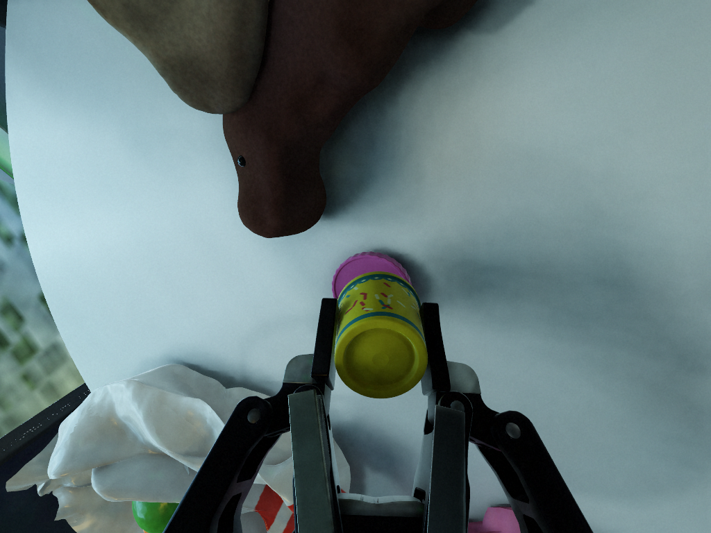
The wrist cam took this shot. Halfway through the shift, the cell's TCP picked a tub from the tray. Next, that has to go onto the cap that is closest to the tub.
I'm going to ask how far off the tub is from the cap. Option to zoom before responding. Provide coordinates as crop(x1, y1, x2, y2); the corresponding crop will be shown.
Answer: crop(290, 170, 490, 370)
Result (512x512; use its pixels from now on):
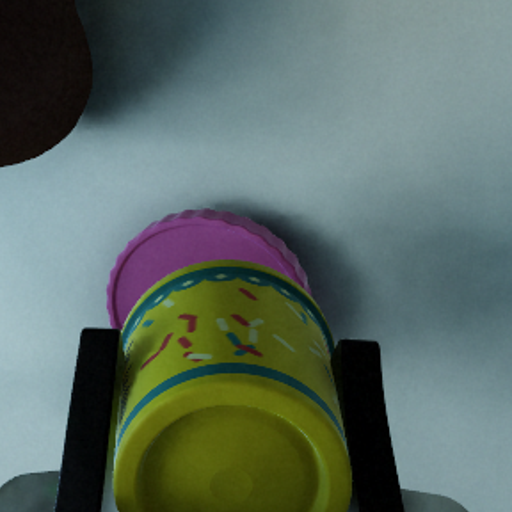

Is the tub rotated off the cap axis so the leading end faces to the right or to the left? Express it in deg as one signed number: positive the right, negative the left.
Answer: -10

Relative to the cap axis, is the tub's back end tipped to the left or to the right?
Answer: Right

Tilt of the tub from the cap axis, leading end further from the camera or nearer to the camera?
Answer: Further

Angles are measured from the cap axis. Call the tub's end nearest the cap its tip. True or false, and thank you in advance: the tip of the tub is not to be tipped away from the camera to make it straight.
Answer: True

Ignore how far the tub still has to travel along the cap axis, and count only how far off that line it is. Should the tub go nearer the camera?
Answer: No

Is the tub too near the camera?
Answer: Yes

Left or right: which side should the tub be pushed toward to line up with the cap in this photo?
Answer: left

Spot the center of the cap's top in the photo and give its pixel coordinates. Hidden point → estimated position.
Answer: (204, 312)

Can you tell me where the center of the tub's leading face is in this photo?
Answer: (224, 359)

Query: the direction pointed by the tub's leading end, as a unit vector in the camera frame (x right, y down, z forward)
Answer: [0.05, -0.28, 0.96]

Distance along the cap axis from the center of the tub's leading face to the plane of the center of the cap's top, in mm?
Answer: 22.4 mm

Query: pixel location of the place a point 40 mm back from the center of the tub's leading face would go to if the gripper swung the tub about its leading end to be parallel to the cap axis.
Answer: (173, 484)

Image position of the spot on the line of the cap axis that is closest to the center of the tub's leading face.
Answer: (181, 359)

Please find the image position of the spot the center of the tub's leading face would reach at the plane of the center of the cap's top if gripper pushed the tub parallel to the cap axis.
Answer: (243, 311)

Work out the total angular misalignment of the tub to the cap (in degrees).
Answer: 16 degrees
